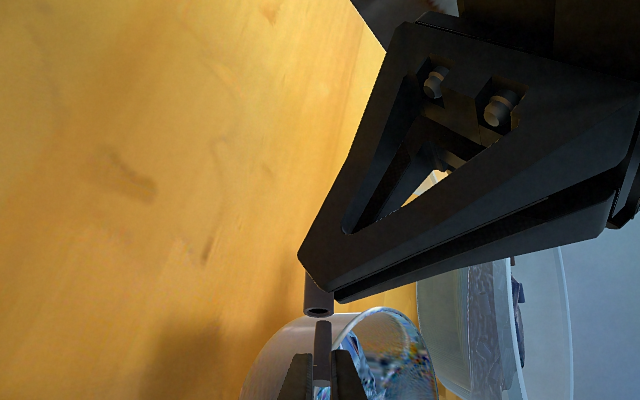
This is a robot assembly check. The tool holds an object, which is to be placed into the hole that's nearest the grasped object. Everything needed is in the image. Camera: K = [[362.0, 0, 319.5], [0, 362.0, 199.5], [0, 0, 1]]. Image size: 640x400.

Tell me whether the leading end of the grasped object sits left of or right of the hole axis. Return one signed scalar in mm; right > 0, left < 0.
1.6

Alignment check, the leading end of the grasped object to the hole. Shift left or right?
Left

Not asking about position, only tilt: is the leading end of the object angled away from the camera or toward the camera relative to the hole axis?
Away

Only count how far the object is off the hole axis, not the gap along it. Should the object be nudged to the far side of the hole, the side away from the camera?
No

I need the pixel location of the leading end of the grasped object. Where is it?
(323, 323)

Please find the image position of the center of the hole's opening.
(318, 312)

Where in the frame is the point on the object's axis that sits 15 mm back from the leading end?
(321, 379)

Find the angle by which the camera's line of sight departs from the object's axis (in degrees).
67 degrees

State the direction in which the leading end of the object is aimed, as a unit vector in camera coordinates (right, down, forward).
[0.05, -0.74, 0.67]

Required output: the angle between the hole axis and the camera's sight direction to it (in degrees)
70 degrees

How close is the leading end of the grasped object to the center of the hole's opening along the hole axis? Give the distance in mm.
0.9 mm

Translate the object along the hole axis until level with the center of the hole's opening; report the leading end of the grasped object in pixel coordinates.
(323, 320)

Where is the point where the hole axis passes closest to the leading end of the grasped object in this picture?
(318, 315)

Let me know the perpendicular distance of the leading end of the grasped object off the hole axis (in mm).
6.2 mm

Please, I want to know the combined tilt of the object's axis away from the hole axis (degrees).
5 degrees
